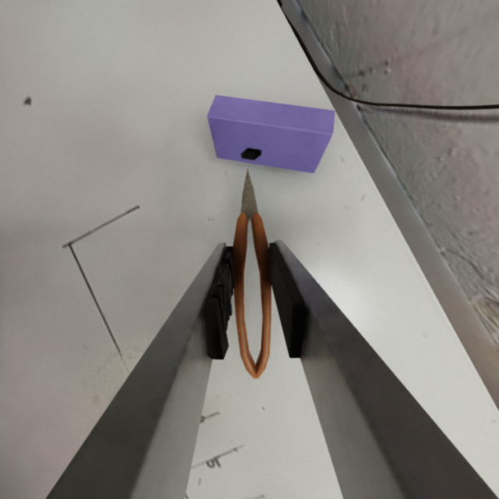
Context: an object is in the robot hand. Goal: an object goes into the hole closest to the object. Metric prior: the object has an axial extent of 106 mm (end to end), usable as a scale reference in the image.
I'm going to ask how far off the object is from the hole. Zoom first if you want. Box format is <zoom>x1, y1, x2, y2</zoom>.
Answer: <zoom>190, 120, 300, 230</zoom>
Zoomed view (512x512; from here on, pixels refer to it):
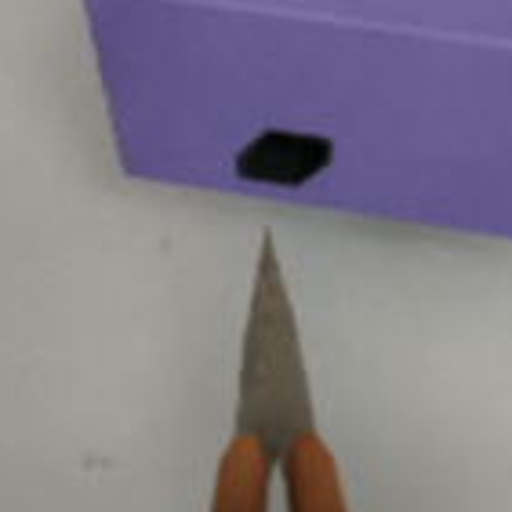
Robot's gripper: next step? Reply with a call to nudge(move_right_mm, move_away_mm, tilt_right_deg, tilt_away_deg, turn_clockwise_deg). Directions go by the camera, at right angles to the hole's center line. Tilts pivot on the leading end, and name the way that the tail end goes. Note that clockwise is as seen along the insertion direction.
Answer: nudge(-0.2, 1.6, -16, -8, 0)
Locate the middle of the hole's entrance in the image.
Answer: [283, 159]
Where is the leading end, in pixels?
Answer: [266, 228]
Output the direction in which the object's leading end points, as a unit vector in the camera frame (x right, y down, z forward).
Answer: [-0.04, -0.99, 0.12]
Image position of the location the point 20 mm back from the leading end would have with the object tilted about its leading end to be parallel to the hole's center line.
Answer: [228, 368]
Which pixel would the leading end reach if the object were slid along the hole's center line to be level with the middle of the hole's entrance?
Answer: [287, 149]
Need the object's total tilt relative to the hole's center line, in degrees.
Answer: 18.1
